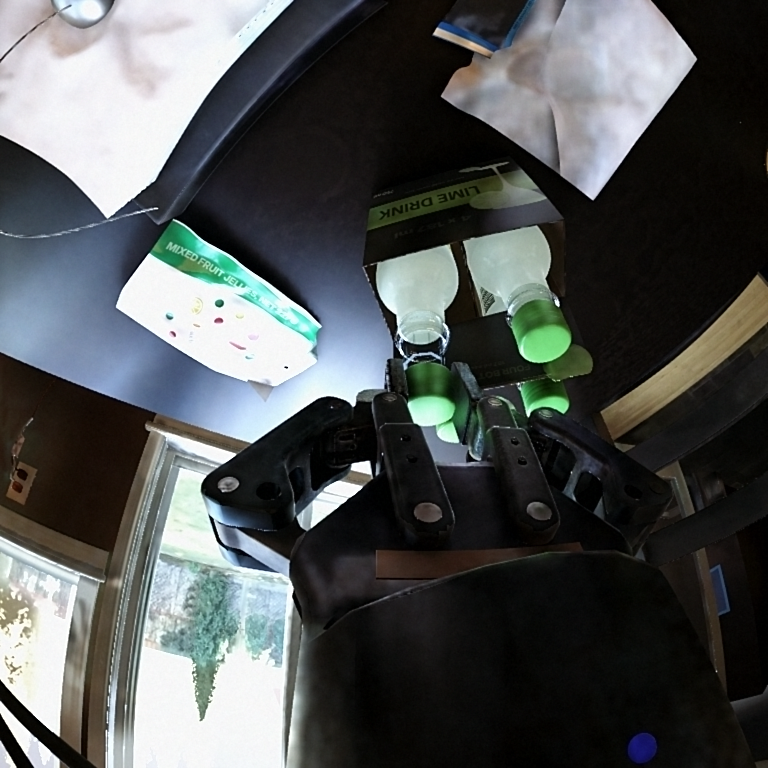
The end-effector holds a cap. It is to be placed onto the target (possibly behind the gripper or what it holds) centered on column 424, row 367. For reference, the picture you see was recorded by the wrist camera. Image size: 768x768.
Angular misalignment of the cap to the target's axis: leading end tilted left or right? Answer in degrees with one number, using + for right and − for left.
0

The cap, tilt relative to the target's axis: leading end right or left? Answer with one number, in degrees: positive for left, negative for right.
0

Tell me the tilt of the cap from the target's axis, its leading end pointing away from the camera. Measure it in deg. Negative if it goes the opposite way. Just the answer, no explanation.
-1

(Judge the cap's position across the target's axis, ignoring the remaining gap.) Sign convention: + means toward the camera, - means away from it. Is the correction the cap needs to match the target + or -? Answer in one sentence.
The correction is +.

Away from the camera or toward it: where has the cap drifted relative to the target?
Away from it

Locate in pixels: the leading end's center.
(426, 379)

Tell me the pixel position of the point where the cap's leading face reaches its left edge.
(398, 381)

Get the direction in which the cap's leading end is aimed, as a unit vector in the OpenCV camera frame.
[0.01, -0.79, 0.62]

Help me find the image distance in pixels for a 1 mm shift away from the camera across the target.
1.4

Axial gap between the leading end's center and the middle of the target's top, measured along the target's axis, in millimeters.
5.4 mm

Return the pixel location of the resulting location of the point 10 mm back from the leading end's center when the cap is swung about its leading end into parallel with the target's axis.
(427, 397)

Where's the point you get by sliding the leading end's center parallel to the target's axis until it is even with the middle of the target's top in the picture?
(425, 370)
